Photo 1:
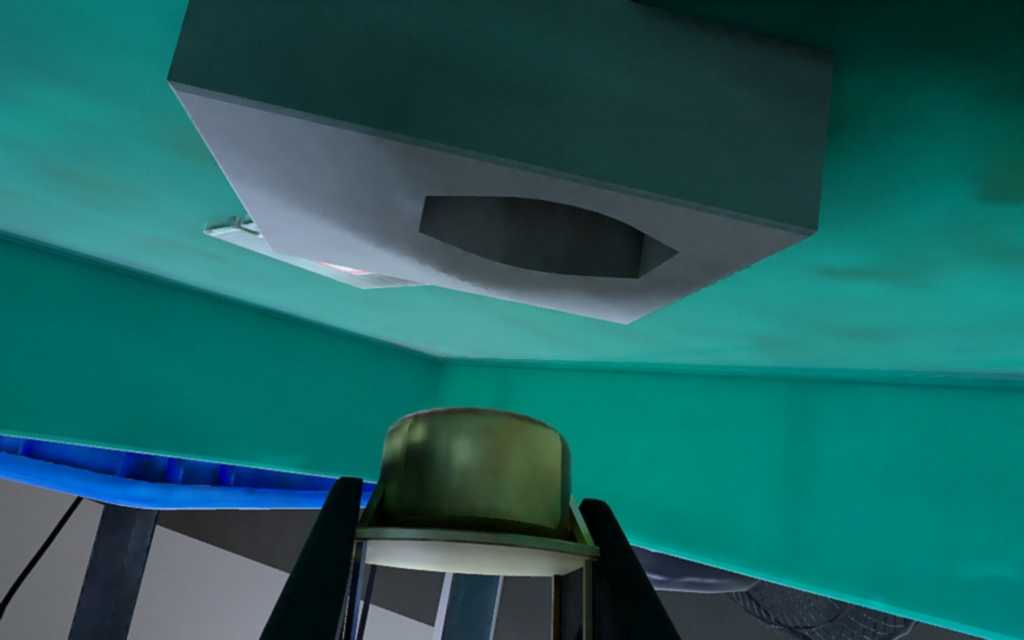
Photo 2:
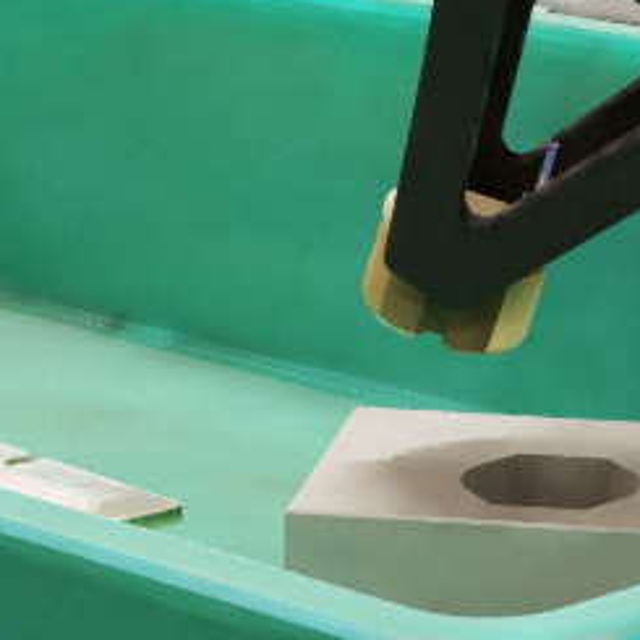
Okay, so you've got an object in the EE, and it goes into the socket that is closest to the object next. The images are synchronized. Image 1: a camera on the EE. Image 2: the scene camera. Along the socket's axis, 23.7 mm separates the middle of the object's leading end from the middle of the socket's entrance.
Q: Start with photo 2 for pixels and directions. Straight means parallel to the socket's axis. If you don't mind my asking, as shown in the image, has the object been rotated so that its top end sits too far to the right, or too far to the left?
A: Its top end sits 16° too far to the right.
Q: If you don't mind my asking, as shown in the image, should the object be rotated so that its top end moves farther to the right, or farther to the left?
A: Its top end should move 16° farther to the left.
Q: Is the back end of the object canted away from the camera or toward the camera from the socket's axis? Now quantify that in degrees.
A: toward, 6°
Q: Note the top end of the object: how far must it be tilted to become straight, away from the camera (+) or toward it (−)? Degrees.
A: 6°
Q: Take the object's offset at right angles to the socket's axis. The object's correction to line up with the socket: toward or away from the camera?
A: Toward
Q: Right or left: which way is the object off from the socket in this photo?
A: It's off to the left.
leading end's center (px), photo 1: (477, 431)
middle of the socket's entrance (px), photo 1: (542, 241)
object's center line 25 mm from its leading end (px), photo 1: (464, 622)
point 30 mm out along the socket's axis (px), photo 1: (500, 486)
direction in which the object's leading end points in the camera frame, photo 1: [0.04, -0.89, 0.45]
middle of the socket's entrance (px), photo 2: (551, 481)
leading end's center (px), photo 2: (439, 324)
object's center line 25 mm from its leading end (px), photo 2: (485, 178)
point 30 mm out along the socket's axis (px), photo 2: (555, 294)
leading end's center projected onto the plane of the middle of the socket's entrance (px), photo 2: (436, 471)
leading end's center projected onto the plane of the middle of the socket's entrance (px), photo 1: (505, 272)
